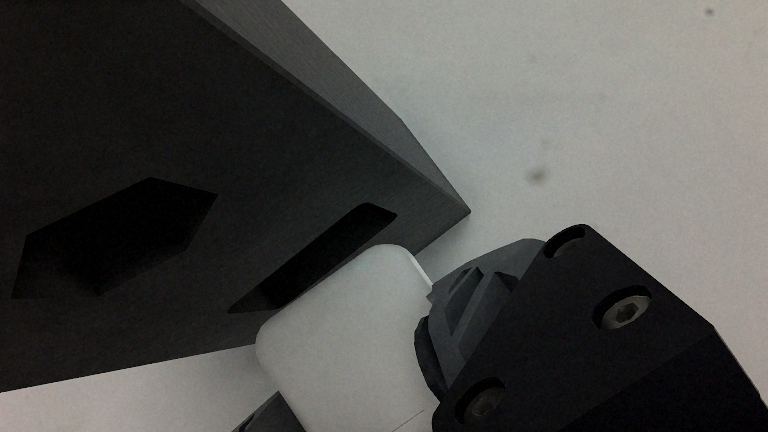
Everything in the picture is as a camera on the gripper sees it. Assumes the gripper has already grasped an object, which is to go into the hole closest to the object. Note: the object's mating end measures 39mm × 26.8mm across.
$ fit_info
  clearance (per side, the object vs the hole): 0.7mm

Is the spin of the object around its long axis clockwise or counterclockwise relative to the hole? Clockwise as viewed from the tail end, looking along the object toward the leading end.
clockwise
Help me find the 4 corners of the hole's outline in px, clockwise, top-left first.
x=220, y=314, x=363, y=200, x=400, y=215, x=280, y=309
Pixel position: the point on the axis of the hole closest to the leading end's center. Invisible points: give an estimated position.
x=329, y=279
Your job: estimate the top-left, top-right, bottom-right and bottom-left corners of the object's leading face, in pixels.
x=248, y=332, x=381, y=238, x=390, y=239, x=280, y=317
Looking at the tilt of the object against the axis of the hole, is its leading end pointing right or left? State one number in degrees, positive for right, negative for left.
-1
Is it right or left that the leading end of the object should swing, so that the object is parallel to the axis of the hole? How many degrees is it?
1° right
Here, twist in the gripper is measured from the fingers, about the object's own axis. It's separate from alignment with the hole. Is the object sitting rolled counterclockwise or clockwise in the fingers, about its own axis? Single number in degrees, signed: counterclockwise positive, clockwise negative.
-7
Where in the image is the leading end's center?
x=325, y=281
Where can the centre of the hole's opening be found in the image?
x=317, y=261
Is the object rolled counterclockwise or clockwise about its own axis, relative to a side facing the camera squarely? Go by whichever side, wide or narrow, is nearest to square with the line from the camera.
counterclockwise
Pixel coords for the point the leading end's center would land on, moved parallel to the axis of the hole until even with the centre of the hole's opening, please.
x=314, y=263
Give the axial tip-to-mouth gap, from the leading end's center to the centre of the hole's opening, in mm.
5
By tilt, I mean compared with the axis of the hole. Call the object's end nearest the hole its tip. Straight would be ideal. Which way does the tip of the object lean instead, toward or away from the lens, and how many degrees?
Toward the lens, 10°
